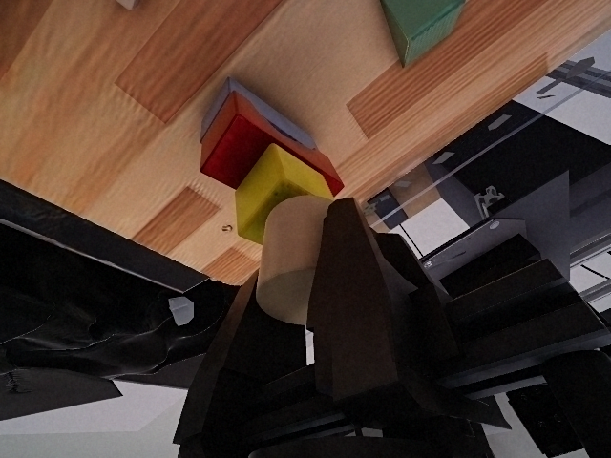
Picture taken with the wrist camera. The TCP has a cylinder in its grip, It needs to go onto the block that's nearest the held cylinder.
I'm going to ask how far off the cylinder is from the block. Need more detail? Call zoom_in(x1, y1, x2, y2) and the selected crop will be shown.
zoom_in(190, 70, 460, 340)
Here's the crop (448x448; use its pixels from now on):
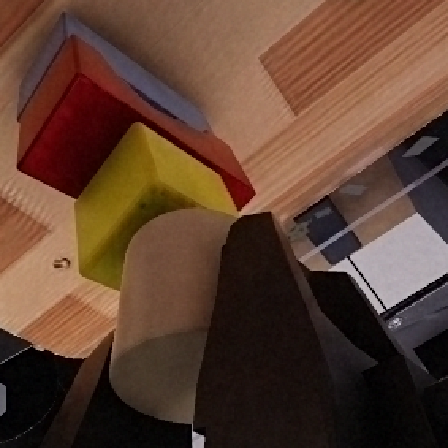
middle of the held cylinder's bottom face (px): (195, 262)
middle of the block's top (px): (167, 260)
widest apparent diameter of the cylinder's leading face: 140 px
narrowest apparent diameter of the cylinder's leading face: 102 px
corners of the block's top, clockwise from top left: (153, 185), (253, 241), (177, 316), (76, 279)
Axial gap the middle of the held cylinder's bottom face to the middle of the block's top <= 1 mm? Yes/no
no
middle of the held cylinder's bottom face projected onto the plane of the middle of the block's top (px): (188, 240)
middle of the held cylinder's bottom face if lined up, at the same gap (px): (173, 282)
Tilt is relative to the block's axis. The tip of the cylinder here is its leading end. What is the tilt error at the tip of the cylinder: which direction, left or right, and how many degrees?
Right, 12°
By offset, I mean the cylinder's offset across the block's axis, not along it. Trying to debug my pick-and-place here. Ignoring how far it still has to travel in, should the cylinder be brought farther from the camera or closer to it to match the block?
Farther
